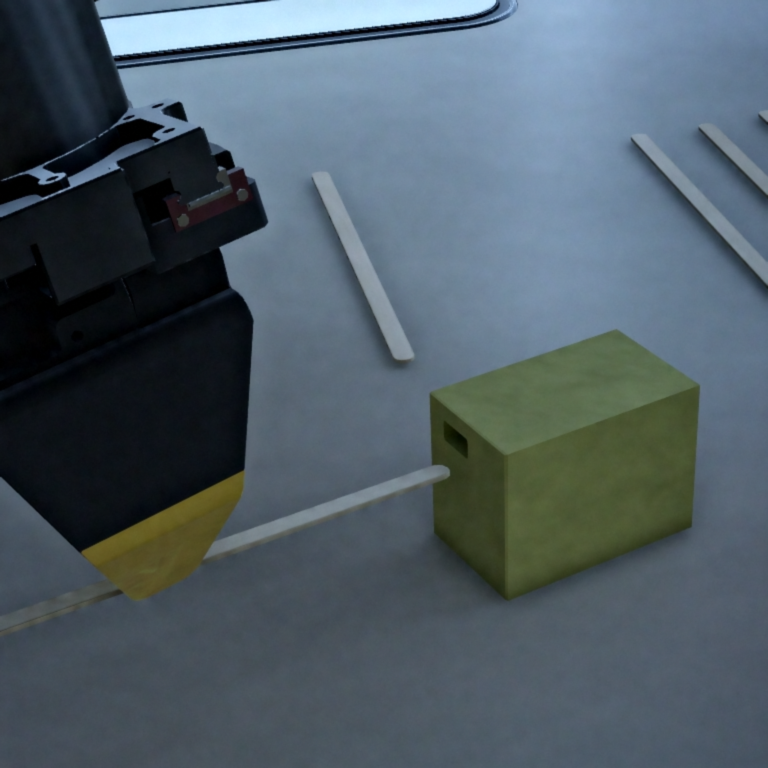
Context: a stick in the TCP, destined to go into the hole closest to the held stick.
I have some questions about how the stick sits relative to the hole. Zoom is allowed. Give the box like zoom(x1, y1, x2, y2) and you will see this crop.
zoom(330, 390, 530, 590)
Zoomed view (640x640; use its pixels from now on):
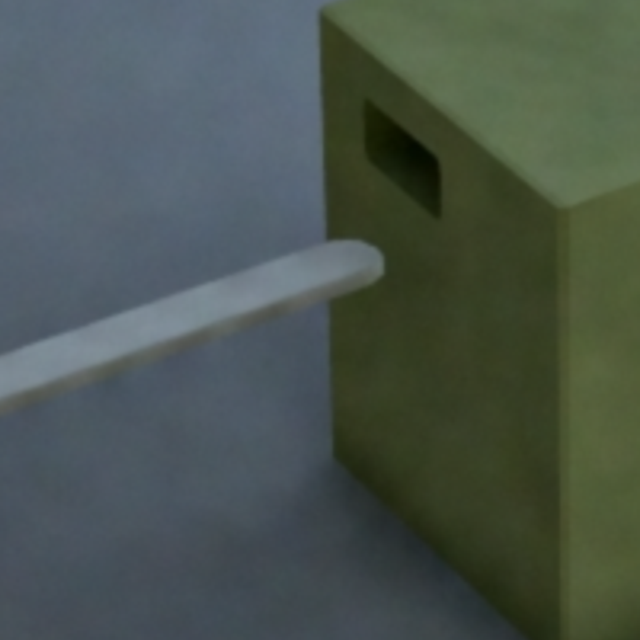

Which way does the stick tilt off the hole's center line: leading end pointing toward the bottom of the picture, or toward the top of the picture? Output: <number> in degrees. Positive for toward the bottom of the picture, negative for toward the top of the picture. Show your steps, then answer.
Leading end at [375, 253]
20 mm back along its center line: [133, 338]
If it were straight, that would be at [134, 340]
The difference has a component of 1.7 px toward the top of the picture
At about 14.18 px/mm, that's 1.7 / 14.18 = 0.1 mm
Its back end leans asin(0.1 / 20) = 0° that way
Answer: 0

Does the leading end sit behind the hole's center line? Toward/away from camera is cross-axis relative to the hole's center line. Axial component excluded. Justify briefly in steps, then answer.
Leading end at [375, 253], hole at [401, 158]
Gap along the axis ≈ 7.1 mm
Pushed straight in, it lands at [458, 223]
Its miss has a component of 31.9 px toward the viewer
Scale that way ≈ 6.0 px/mm
Offset = 31.9 / 6.0 = 5.3 mm
Answer: no

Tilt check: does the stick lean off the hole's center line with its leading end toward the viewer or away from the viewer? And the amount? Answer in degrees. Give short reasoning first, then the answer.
Leading end at [375, 253]
20 mm back along its center line: [133, 338]
If it were straight, that would be at [134, 340]
The difference has a component of 0.2 px away from the viewer
At about 5.45 px/mm, that's 0.2 / 5.45 = 0.0 mm
Its back end leans asin(0.0 / 20) = 0° that way
Answer: 0 degrees

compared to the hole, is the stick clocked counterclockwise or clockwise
counterclockwise

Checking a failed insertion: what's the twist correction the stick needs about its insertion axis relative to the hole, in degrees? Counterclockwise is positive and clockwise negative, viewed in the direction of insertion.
-9°
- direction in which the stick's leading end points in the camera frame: [0.87, -0.28, 0.41]
